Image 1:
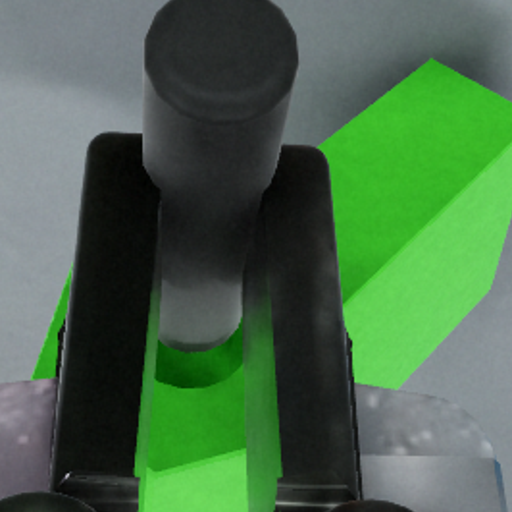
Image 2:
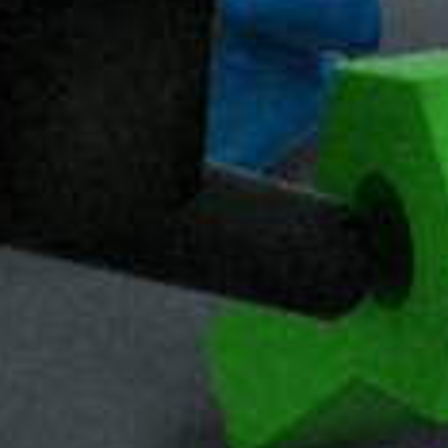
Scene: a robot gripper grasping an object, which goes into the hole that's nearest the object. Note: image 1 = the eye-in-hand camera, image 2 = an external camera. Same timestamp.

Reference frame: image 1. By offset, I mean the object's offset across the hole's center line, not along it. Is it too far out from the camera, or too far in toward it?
Too far out from the camera, 2.2 mm.
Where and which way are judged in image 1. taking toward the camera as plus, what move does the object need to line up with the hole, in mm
+2.2 mm
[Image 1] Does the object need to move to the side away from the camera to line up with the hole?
No
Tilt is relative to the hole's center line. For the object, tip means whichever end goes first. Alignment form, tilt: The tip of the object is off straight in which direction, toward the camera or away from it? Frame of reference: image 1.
The tip is off straight by 25° away from the camera.
